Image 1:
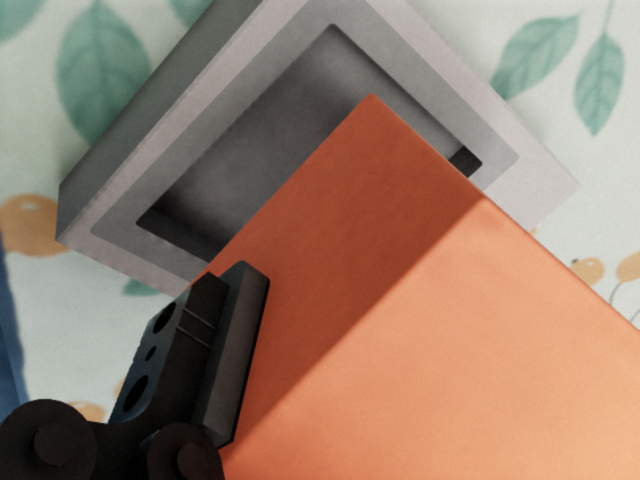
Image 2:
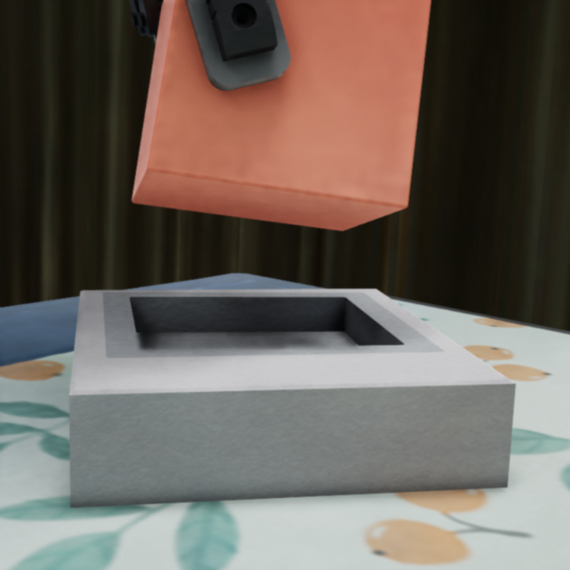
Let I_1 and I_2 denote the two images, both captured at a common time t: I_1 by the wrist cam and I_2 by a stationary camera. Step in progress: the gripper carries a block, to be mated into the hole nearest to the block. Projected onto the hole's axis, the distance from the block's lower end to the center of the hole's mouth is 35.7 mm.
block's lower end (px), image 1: (360, 281)
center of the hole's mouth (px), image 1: (317, 192)
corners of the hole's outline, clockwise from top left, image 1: (325, 14), (483, 163), (312, 319), (135, 224)
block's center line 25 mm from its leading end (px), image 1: (386, 335)
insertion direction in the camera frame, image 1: [-0.25, -0.61, 0.75]
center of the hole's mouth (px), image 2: (254, 318)
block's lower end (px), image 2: (257, 205)
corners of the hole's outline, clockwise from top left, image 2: (129, 297), (343, 295), (405, 344), (137, 349)
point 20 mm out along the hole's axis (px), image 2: (256, 255)
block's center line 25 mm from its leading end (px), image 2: (266, 124)
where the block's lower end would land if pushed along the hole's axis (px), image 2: (254, 321)
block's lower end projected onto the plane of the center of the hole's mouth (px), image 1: (324, 200)
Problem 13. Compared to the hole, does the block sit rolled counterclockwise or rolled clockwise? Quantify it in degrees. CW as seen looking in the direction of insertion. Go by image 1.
0.4 degrees counterclockwise
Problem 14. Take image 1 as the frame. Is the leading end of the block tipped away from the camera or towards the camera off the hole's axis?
away
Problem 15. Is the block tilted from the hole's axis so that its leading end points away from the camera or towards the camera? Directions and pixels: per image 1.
away
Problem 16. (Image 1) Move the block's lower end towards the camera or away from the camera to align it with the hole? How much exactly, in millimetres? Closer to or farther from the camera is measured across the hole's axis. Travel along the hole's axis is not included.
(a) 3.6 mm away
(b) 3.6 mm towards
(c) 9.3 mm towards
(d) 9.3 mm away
b
